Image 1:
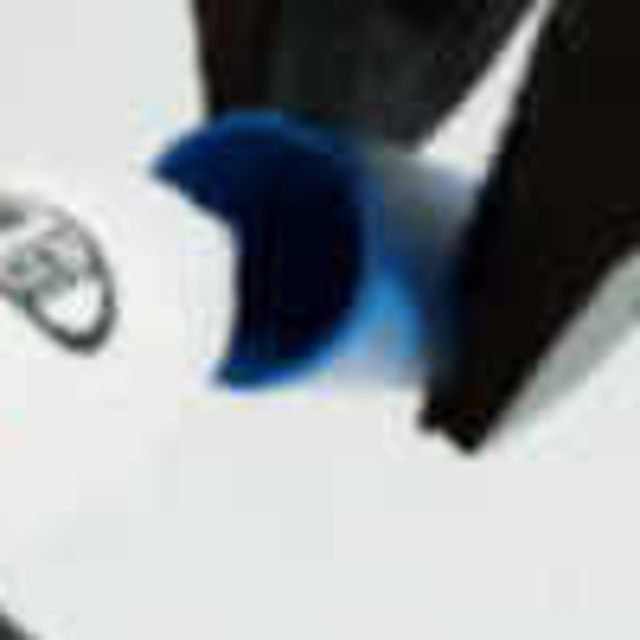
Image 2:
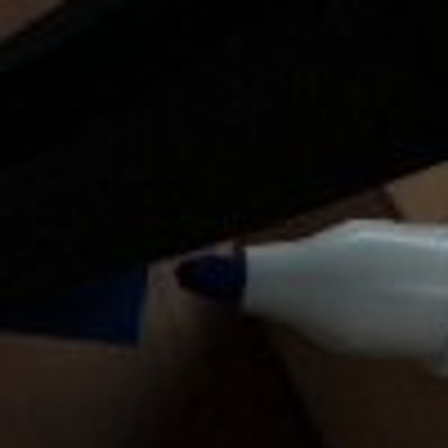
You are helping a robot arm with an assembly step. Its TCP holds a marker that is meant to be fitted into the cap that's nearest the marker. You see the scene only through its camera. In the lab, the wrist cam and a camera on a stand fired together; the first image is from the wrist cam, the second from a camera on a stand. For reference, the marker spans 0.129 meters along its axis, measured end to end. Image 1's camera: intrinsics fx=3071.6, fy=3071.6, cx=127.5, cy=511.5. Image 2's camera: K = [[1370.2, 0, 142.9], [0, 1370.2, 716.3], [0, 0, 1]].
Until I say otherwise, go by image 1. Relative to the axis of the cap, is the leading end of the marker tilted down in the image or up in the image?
up

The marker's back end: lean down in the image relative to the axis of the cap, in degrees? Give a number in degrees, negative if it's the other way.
12

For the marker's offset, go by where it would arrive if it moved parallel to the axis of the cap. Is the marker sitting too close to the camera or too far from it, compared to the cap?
Too far

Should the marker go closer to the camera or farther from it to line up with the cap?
Closer

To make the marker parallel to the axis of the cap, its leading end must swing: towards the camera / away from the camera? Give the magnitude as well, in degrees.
towards, 5 degrees

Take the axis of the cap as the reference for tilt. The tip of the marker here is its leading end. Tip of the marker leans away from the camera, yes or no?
Yes
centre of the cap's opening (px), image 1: (248, 251)
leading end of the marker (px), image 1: (218, 241)
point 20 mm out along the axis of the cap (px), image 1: (103, 227)
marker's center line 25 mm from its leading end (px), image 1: (53, 323)
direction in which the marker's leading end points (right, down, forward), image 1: [0.34, -0.23, 0.91]
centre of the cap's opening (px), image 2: (146, 264)
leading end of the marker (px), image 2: (174, 273)
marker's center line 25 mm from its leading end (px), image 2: (418, 293)
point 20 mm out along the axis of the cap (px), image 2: (351, 283)
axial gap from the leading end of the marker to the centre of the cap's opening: 0.29 cm
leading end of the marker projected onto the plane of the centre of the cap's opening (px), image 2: (145, 270)
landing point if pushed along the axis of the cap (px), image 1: (237, 244)

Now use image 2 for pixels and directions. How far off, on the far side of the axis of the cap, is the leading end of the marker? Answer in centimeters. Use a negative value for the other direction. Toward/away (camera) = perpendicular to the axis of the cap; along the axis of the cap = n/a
-0.05
